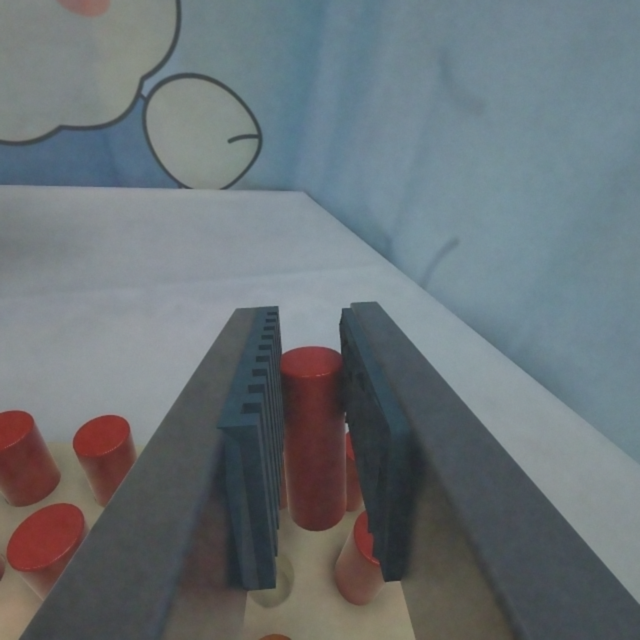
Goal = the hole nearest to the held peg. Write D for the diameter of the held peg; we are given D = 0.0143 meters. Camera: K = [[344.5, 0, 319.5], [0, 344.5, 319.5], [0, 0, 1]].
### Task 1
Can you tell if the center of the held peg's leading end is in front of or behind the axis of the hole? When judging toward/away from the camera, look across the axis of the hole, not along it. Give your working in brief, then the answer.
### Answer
Lower end at [317, 506], hole at [270, 577]
Gap along the axis ≈ 36.2 mm
Pushed straight in, it lands at [299, 564]
Its miss has a component of 20.9 px away from the viewer
Scale that way ≈ 3.88 px/mm
Offset = 20.9 / 3.88 = 5.4 mm
So: behind
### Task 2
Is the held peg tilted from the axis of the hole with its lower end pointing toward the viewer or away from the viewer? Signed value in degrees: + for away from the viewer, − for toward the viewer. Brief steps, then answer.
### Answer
If it were straight, the held peg would be seen about 27° from end-on
It's seen about 42° from end-on
Its top leans 42 - 27 = 15° away from the viewer, so its lower end points toward the viewer
So: -15
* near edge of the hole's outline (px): [262, 605]
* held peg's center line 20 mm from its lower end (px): [314, 439]
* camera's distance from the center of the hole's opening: 12.8 cm
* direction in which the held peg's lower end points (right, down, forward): [0.03, 0.94, 0.33]
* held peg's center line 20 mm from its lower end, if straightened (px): [331, 460]
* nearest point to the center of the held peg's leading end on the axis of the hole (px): [281, 519]
